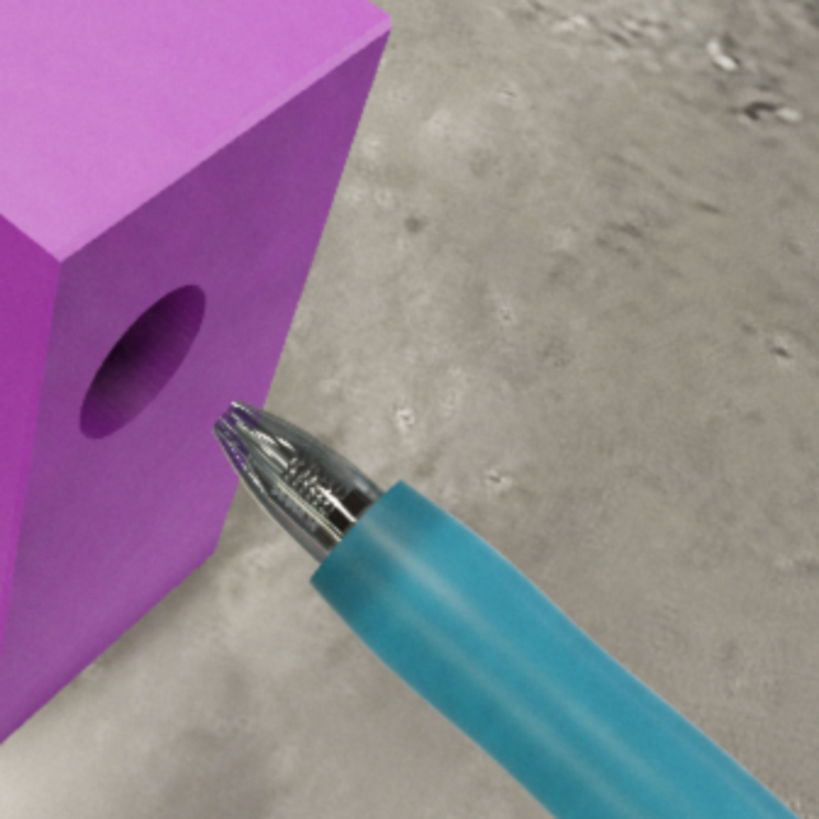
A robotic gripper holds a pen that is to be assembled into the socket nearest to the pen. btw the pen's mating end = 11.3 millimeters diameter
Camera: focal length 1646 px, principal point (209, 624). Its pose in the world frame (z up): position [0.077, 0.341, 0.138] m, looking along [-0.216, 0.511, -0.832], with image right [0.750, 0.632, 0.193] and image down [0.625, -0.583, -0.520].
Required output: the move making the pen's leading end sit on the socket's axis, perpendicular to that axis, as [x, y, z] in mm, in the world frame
[0.0, 0.2, -1.6]
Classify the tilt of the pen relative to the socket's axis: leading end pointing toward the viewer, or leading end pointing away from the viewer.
toward
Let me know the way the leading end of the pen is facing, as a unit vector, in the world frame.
[-0.99, -0.03, 0.13]
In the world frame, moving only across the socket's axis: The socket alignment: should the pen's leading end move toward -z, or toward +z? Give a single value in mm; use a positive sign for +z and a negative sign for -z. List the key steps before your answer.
Move toward the bottom of the picture ≈ 0.8 mm, along [0.00, -0.79, -0.61]
Move away from the viewer ≈ 1.4 mm, along [0.00, 0.61, -0.79]
z: 0.8 × -0.61 + 1.4 × -0.79 = -1.6 mm
=> -1.6
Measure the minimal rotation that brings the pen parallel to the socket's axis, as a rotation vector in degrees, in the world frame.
[0, -7, -2]
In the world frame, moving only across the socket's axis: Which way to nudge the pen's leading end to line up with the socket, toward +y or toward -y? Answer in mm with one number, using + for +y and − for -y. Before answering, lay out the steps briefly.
Move toward the bottom of the picture ≈ 0.8 mm, along [0.00, -0.79, -0.61]
Move away from the viewer ≈ 1.4 mm, along [0.00, 0.61, -0.79]
y: 0.8 × -0.79 + 1.4 × 0.61 = 0.2 mm
=> +0.2
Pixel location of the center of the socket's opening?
(143, 363)
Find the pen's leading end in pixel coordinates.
(225, 415)
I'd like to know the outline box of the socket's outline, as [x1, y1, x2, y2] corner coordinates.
[79, 285, 205, 439]
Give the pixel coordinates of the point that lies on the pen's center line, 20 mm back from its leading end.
(439, 605)
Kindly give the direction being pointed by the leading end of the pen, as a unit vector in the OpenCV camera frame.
[-0.74, -0.67, 0.10]
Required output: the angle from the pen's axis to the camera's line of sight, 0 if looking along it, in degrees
80
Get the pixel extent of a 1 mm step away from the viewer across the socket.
4.8
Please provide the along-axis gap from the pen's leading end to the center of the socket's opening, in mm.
7.6
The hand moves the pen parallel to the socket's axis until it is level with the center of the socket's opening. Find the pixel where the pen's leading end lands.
(144, 351)
